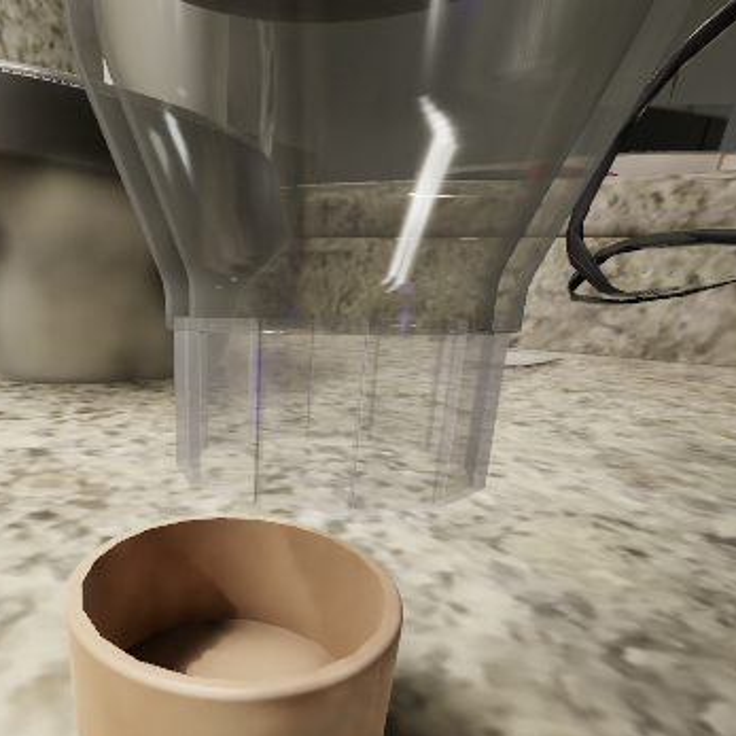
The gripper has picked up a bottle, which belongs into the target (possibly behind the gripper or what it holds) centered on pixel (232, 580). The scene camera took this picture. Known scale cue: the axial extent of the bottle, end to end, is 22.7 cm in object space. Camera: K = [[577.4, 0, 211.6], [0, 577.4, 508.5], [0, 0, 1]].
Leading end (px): (324, 465)
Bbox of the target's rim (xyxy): [81, 517, 386, 681]
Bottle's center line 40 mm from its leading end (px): (346, 129)
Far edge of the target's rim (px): (244, 518)
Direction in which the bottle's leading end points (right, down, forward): [0.00, 0.95, 0.32]
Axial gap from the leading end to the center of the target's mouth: 16 mm
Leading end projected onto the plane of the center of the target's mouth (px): (314, 565)

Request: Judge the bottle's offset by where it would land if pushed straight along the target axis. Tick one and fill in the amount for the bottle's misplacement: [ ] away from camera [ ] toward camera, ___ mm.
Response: Away from camera, 6 mm

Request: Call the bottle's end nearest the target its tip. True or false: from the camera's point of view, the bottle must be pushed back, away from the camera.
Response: False

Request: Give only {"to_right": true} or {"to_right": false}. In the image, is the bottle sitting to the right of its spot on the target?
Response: {"to_right": true}

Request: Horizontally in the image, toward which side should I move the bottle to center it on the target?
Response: The left.

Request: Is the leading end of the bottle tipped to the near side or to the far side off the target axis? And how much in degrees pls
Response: Near side, 5.2 degrees

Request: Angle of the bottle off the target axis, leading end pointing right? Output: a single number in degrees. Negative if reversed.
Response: 1.2
